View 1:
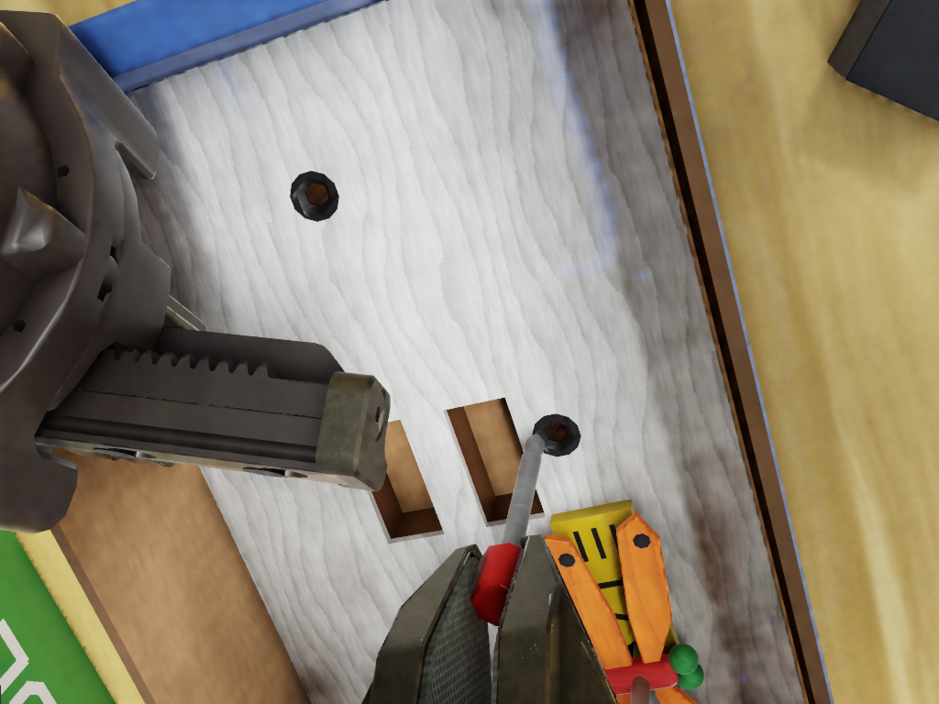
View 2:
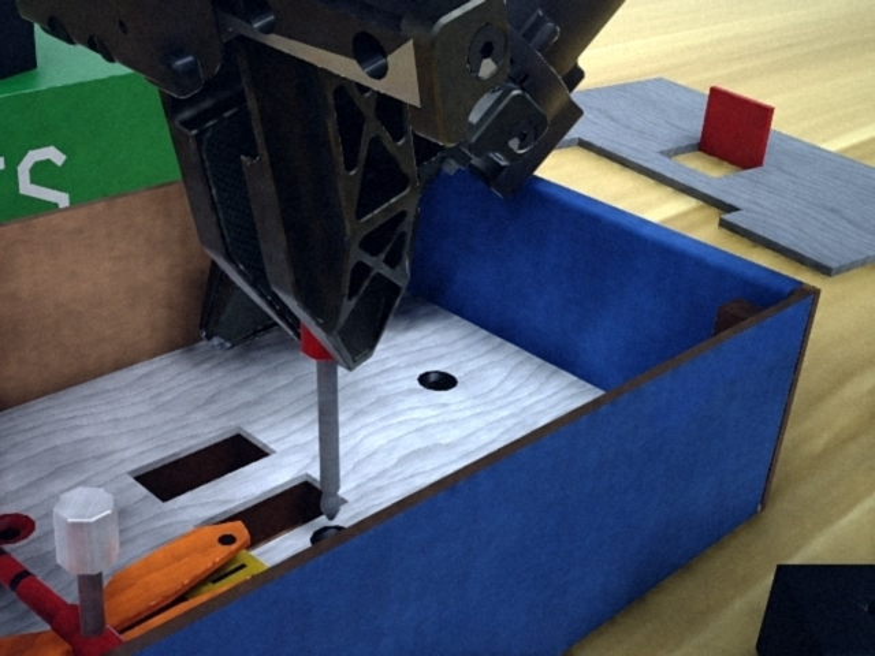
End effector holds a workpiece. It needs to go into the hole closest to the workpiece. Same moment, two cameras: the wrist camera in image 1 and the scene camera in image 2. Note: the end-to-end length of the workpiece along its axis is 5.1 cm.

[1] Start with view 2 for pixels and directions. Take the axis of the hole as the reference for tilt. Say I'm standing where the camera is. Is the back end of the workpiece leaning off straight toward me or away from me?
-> Toward

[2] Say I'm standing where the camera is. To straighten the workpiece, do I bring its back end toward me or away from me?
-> Away

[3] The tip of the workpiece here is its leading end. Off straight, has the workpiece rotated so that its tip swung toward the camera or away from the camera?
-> Away from the camera

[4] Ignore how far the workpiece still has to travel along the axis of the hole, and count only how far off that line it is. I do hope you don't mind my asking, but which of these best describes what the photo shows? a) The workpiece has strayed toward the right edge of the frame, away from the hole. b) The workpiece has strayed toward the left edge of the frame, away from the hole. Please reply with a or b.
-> b

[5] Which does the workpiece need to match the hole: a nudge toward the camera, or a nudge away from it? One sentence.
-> It needs a nudge toward the camera.

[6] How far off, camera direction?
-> 3.8 mm too far from the camera.

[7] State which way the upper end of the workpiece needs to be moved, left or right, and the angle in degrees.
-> Right, 3 degrees
